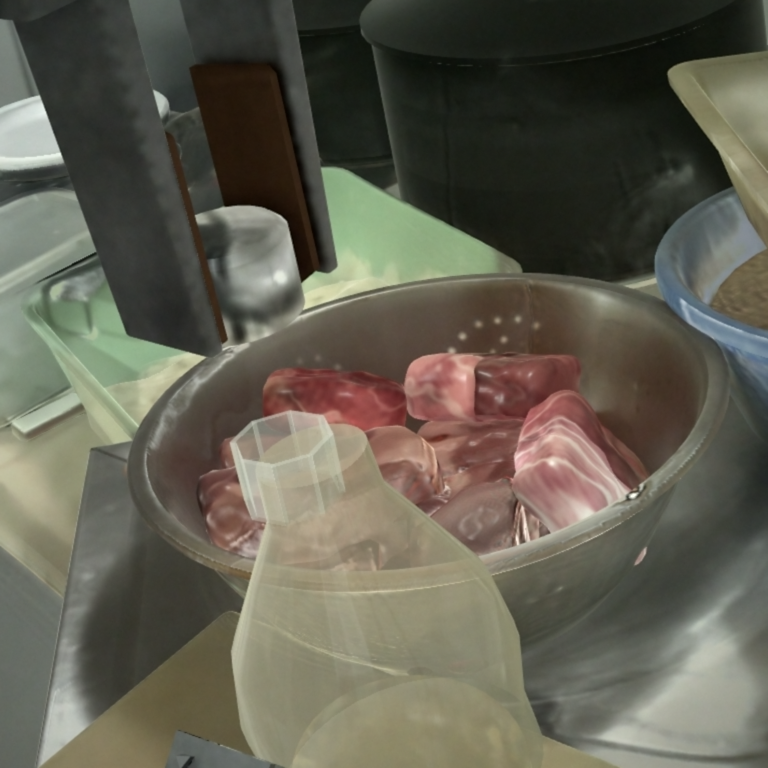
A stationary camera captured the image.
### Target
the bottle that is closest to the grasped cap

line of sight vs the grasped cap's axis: 63°
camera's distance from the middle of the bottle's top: 35.8 cm
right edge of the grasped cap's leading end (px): (304, 296)
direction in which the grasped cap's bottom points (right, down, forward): [0.18, 0.85, 0.50]
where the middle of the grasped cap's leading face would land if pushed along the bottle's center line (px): (268, 435)
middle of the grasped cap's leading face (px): (239, 312)
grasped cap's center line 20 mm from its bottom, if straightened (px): (219, 231)

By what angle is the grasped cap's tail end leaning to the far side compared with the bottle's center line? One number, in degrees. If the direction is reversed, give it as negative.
0
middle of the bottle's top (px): (280, 437)
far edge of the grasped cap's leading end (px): (232, 284)

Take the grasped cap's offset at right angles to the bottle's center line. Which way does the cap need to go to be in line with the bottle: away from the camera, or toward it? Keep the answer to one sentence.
It needs to go toward the camera.

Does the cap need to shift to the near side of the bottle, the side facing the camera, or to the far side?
near
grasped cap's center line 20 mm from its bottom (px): (218, 232)
